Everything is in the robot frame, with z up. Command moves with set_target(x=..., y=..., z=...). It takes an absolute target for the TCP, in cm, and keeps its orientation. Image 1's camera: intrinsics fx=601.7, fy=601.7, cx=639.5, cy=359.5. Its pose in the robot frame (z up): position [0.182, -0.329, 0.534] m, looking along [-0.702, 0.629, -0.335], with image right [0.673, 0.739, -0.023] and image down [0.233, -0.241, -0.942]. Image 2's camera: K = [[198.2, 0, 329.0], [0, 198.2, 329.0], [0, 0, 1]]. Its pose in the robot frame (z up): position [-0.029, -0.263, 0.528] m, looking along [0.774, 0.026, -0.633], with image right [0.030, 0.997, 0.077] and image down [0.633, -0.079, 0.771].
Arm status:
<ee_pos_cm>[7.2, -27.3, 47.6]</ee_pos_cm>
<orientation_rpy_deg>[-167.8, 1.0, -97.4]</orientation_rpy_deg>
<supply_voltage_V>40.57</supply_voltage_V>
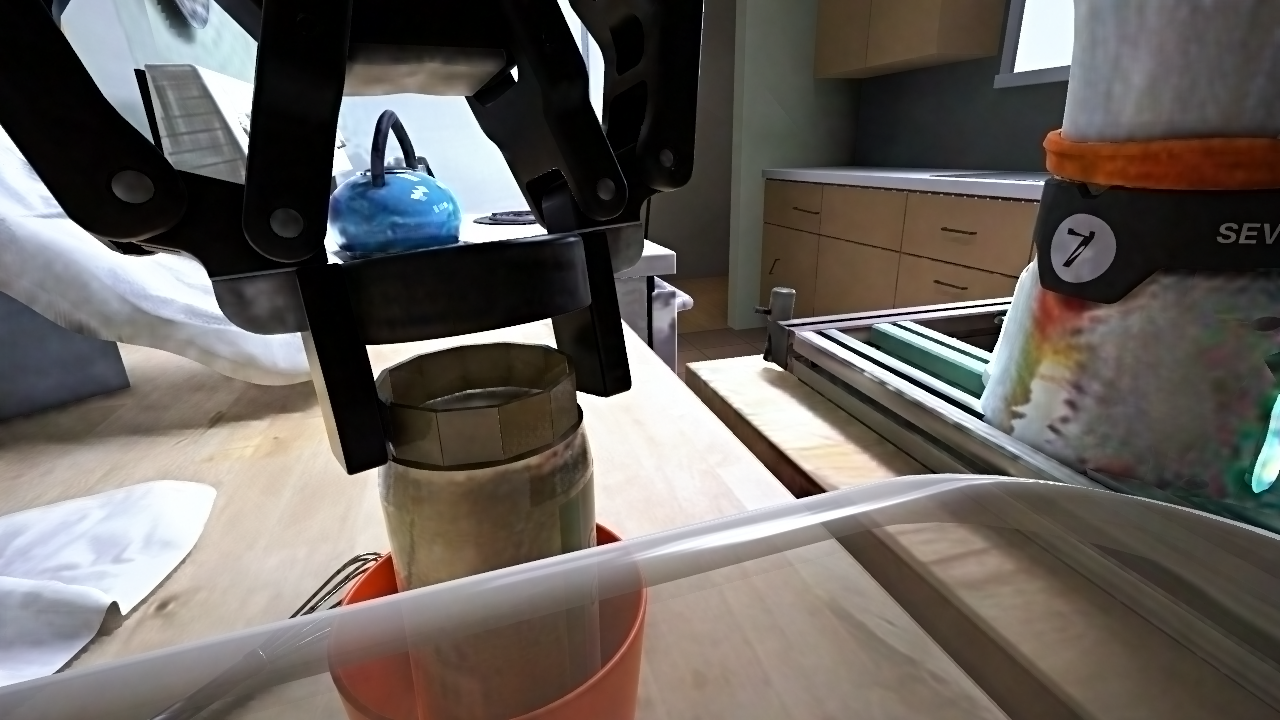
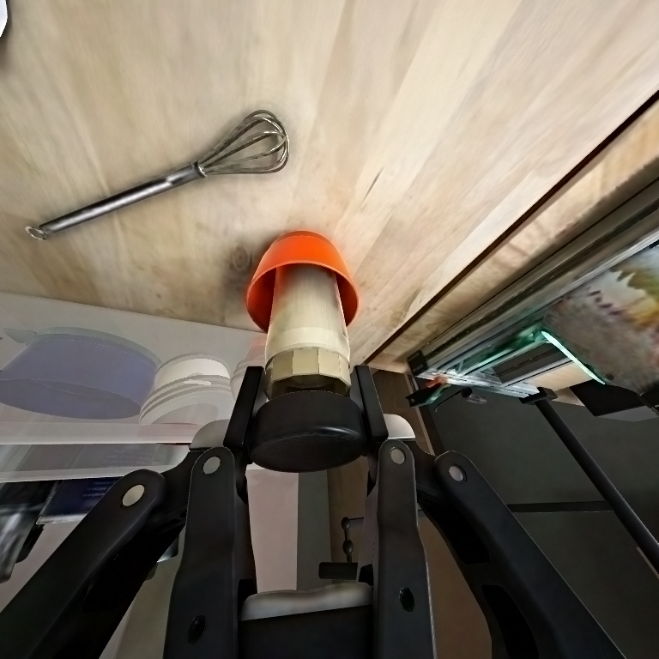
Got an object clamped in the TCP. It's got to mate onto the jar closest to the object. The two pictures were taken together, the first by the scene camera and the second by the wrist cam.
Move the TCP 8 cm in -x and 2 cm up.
set_target(x=-0.8, y=-27.3, z=49.6)

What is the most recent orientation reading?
[-167.8, 1.0, -97.4]
